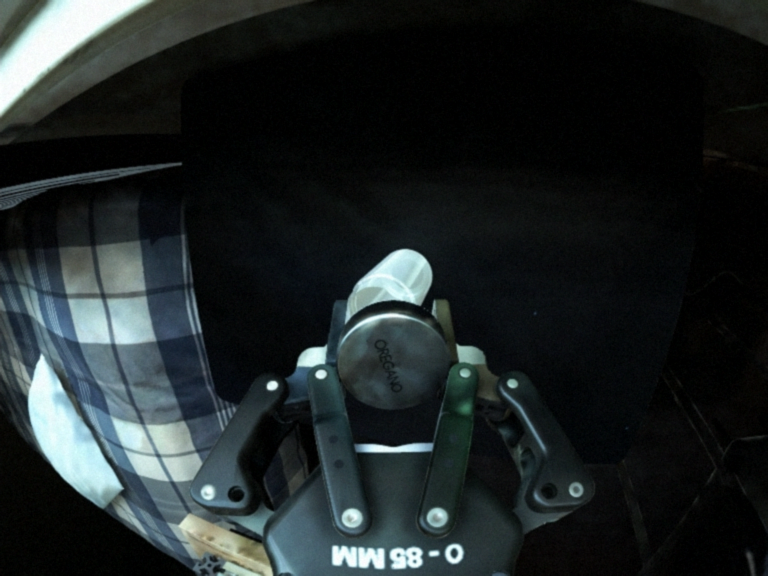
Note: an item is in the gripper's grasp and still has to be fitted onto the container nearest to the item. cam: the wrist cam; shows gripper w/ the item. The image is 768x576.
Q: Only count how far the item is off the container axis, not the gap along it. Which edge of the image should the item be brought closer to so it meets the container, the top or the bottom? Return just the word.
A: bottom
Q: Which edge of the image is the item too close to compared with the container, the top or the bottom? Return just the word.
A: top
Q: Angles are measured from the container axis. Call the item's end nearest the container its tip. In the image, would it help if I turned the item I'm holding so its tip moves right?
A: Yes
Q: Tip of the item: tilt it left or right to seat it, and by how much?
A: Right by 15°
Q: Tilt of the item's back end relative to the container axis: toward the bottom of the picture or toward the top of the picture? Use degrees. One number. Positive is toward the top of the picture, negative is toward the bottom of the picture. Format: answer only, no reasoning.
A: -2
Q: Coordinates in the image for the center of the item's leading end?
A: [392, 348]
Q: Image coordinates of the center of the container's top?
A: [376, 313]
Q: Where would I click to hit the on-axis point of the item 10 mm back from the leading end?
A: [393, 361]
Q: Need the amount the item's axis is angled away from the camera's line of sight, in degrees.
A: 31°
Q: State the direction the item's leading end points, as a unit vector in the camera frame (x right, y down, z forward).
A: [0.00, -0.37, 0.93]
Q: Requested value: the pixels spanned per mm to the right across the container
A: 1.6
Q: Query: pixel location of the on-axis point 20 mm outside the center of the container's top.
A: [365, 327]
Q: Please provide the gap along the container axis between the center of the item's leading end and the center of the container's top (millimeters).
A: 63 mm
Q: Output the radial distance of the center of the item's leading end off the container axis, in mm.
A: 29 mm
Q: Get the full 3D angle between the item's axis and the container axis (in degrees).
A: 16°
